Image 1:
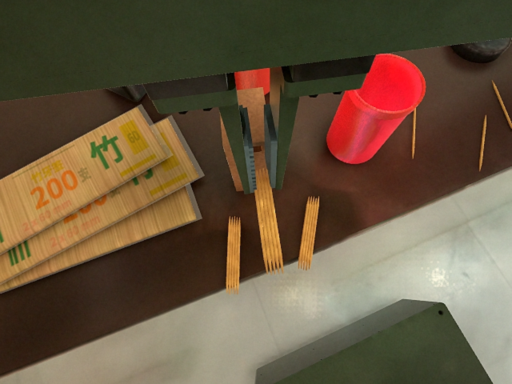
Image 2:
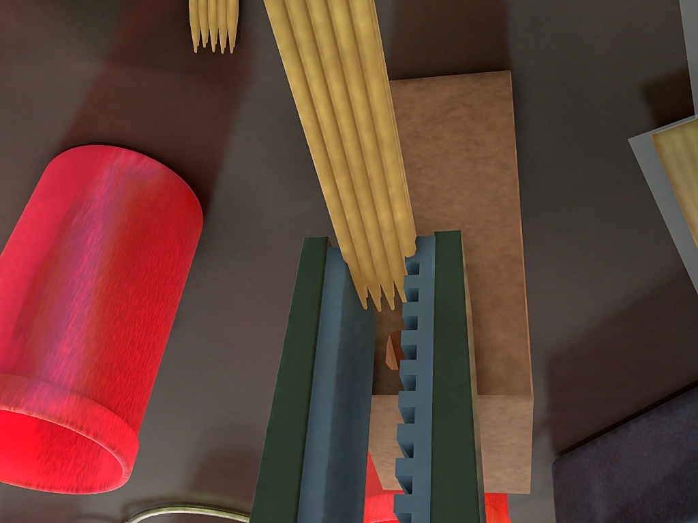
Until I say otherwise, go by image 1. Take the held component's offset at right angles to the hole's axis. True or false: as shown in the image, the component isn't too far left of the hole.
True
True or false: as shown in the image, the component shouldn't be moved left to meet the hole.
False
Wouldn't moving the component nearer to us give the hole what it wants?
No
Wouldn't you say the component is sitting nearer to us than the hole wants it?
Yes
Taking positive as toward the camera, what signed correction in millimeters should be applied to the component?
-0.8 mm
